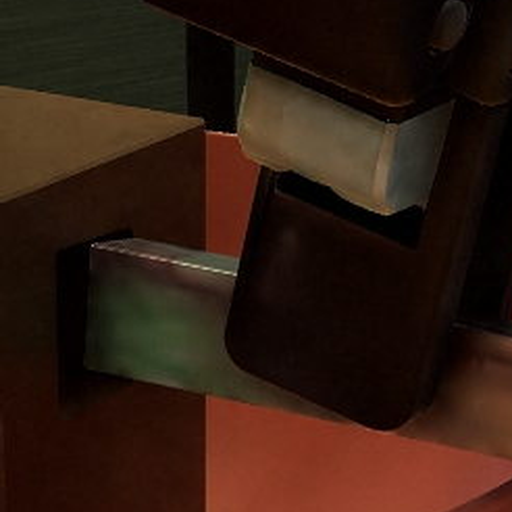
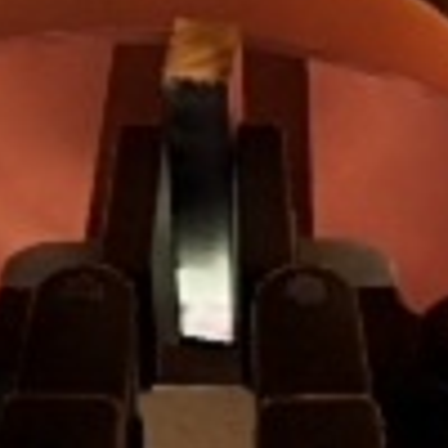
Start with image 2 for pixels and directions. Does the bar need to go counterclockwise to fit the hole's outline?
Yes
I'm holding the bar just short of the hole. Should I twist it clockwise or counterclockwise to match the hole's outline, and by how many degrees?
Counterclockwise, 6 degrees.
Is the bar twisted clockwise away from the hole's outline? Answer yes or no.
Yes
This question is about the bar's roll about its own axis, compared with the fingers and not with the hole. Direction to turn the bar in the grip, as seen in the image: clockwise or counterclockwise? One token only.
counterclockwise
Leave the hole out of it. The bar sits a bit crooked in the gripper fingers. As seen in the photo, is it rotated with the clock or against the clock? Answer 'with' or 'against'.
with
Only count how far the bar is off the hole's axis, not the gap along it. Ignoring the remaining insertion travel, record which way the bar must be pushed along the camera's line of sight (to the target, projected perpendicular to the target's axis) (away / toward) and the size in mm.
Away, 2.9 mm
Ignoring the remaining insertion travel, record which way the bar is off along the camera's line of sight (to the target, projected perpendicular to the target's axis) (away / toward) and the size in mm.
Toward, 2.9 mm
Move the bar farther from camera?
Yes
